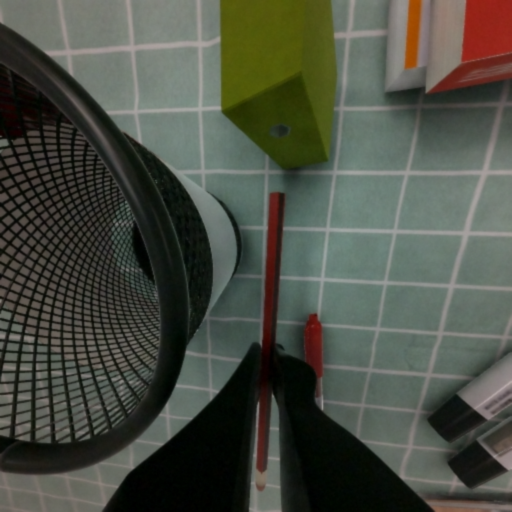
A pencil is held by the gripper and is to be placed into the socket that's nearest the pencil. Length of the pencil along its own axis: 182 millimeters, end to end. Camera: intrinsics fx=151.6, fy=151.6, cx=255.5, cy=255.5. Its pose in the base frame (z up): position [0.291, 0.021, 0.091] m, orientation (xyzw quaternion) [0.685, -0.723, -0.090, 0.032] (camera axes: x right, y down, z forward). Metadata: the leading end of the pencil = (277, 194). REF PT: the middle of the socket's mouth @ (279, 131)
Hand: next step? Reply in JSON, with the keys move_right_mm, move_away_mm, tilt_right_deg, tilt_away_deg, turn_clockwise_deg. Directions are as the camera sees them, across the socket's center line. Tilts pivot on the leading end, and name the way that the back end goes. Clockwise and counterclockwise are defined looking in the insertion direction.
{"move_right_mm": -0.2, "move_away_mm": 1.6, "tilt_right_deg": 0, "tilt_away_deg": 0, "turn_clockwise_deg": 0}
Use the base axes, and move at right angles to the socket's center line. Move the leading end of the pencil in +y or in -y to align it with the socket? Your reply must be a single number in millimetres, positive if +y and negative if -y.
0
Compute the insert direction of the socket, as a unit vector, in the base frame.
[1.00, -0.09, 0.00]
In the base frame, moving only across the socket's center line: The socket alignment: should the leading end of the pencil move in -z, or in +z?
-z
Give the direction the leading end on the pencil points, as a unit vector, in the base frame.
[1.00, -0.10, -0.01]
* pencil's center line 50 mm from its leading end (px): (271, 296)
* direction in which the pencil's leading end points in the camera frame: [0.04, -0.98, -0.17]
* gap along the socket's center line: 26 mm
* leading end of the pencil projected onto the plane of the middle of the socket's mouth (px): (280, 129)
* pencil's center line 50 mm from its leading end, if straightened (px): (271, 296)
